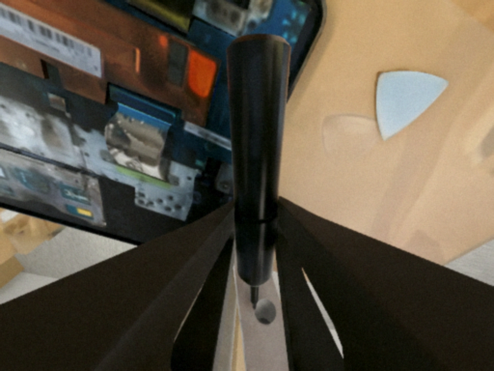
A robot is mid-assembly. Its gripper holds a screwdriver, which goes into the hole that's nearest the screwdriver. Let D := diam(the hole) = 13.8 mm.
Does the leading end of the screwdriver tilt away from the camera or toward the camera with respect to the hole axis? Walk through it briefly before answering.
Leading end at (254, 309)
50 mm back along its center line: (255, 250)
If it were straight, that would be at (255, 261)
The difference has a component of 11.0 px away from the camera
At about 1.88 px/mm, that's 11.0 / 1.88 = 5.9 mm
Its back end leans asin(5.9 / 50) = 7° that way, so its leading end points toward the camera
So: toward

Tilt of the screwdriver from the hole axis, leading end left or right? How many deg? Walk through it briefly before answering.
Leading end at (254, 309)
50 mm back along its center line: (255, 250)
If it were straight, that would be at (255, 261)
The difference has a component of 2.0 px left
At about 2.1 px/mm, that's 2.0 / 2.1 = 1.0 mm
Its back end leans asin(1.0 / 50) = 1° that way, so its leading end points right
So: right, 1°

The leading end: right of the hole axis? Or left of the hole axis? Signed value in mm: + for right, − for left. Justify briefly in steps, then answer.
Leading end at (254, 309), hole at (265, 310)
Gap along the axis ≈ 2.0 mm
Pushed straight in, it lands at (254, 310)
Its miss has a component of 11.0 px left
Scale that way ≈ 1.61 px/mm
Offset = 11.0 / 1.61 = 6.8 mm
So: -6.8
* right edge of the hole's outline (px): (276, 312)
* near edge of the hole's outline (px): (264, 324)
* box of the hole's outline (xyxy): [254, 298, 276, 324]
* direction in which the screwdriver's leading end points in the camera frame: [0.01, 0.90, 0.44]
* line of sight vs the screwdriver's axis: 27°
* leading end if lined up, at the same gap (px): (265, 309)
